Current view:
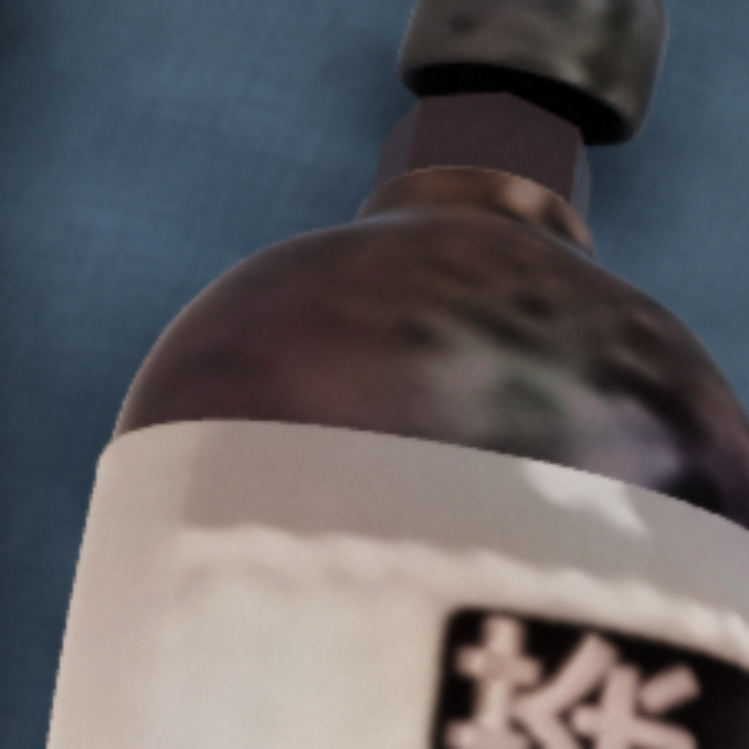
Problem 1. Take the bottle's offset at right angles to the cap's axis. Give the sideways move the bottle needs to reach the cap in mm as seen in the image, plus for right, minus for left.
+2 mm
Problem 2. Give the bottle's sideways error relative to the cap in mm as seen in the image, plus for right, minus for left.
-2 mm
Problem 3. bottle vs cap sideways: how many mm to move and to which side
2 mm, right
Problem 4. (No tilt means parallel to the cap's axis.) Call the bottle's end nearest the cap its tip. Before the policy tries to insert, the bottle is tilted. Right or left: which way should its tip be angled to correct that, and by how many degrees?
Right, 5 degrees
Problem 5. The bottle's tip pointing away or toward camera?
away
